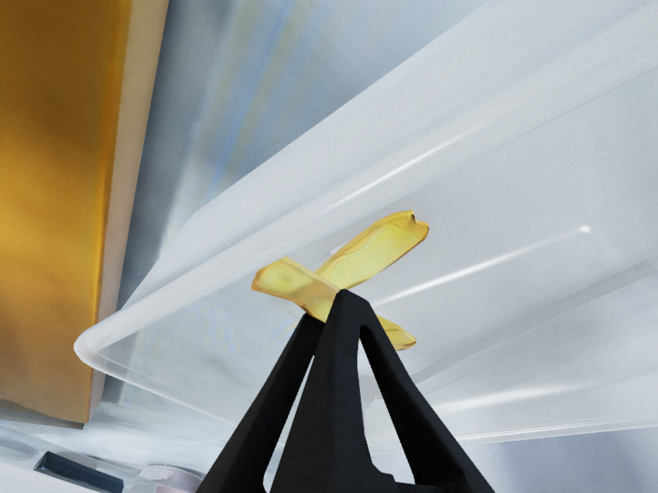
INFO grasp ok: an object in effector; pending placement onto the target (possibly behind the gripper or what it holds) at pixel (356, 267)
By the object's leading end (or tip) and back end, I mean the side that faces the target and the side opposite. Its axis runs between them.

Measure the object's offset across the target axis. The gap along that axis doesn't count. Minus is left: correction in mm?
5.9 mm
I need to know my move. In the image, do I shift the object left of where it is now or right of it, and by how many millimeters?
Right of it, 5.9 mm
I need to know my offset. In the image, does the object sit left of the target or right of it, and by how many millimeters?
Left of it, 5.9 mm
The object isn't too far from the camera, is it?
No, it isn't.
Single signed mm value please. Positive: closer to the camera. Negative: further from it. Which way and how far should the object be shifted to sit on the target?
-2.9
